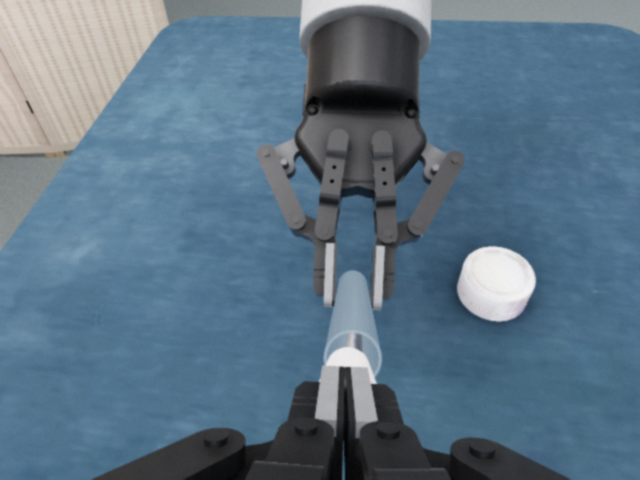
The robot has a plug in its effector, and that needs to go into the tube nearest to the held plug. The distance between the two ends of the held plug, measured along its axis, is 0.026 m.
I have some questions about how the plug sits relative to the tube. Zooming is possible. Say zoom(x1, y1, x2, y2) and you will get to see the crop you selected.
zoom(310, 310, 420, 420)
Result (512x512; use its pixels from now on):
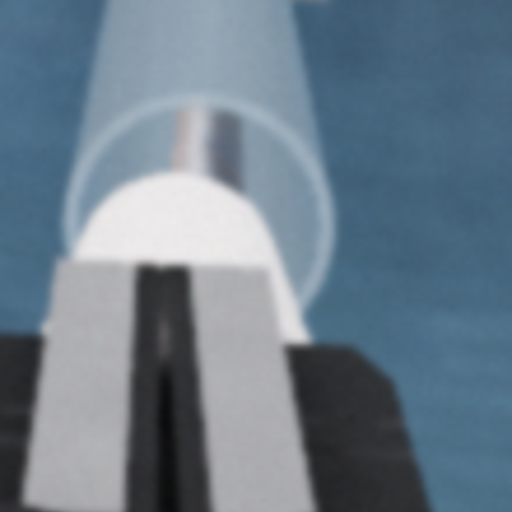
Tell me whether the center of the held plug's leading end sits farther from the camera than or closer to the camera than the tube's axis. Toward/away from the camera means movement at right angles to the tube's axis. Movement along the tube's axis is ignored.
farther
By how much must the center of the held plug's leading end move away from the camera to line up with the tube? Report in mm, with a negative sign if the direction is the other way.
-2
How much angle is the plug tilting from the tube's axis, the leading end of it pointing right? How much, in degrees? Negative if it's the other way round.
0
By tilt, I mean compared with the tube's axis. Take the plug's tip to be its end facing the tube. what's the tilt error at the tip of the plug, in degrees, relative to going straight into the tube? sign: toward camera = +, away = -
+8°
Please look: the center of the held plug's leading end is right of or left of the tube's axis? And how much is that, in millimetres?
left, 2 mm
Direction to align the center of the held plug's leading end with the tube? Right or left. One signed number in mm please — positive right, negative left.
2
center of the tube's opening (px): (198, 228)
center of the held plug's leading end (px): (176, 264)
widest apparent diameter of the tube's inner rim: 239 px
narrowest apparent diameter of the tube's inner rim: 234 px
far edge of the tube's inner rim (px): (199, 346)
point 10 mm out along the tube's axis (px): (199, 266)
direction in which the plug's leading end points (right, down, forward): [0.06, -0.18, 0.98]
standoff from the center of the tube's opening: 4 mm
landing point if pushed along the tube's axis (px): (177, 248)
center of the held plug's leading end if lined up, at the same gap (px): (198, 243)
